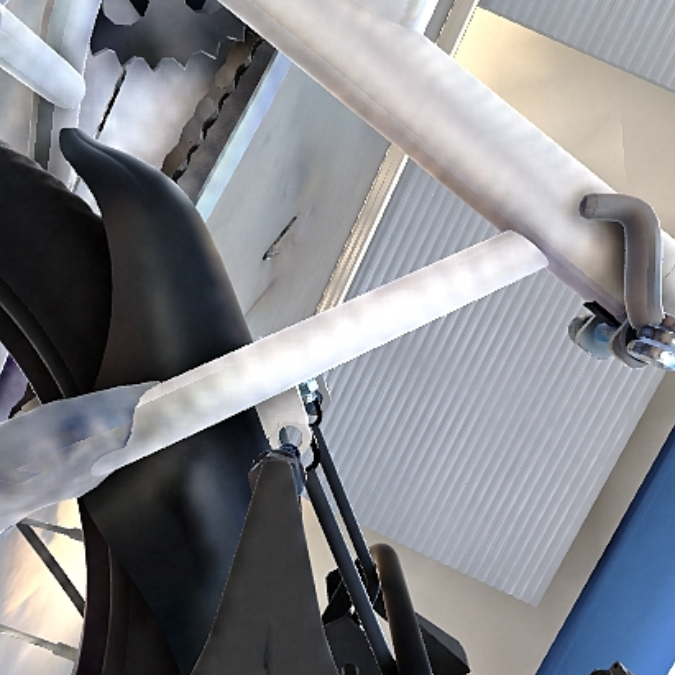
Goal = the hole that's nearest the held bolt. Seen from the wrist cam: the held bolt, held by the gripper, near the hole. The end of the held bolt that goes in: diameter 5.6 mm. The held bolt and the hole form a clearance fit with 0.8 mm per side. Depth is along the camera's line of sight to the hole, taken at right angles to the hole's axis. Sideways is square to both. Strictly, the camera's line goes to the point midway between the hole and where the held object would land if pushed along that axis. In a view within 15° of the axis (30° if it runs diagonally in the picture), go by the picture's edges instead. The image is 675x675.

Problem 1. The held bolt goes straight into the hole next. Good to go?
Not yet. Move the held bolt 1.7 mm left and 3.8 mm to the far side. Then slide it straight in.
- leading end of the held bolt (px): (288, 455)
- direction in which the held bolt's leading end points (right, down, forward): [0.04, -0.05, 1.00]
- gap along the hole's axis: 27.1 mm
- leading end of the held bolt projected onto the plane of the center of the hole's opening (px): (300, 429)
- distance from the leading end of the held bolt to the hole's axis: 4.2 mm
